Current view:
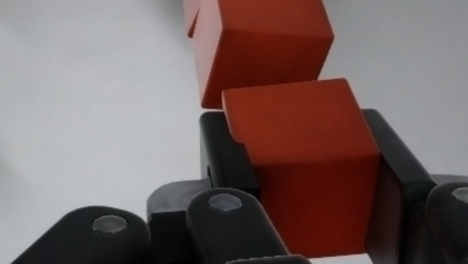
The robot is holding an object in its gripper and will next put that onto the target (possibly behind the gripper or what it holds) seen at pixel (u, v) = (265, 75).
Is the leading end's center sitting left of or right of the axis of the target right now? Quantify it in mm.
1.0 mm right
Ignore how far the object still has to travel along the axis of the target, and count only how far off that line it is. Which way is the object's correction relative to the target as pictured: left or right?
Left
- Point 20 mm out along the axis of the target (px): [280, 138]
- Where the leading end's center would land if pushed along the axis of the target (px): [270, 74]
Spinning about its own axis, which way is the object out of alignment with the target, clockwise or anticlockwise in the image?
It's out anticlockwise.
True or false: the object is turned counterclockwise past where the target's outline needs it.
True
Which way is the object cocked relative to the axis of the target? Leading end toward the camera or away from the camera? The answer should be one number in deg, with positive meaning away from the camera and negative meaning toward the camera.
9.8
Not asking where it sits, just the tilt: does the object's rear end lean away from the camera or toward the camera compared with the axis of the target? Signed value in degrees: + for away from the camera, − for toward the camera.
-9.8
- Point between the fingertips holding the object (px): [285, 151]
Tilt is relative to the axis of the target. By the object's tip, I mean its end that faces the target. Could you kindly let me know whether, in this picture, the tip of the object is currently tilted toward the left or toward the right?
The tip is tilted toward the left.
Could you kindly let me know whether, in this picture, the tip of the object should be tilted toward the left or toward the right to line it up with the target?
The tip should be tilted toward the right.
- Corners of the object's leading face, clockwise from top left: [221, 88], [346, 75], [341, 172], [225, 183]
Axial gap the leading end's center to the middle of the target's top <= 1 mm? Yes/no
No
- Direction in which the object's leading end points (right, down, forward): [-0.02, -0.56, 0.83]
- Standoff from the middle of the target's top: 18.2 mm
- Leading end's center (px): [283, 131]
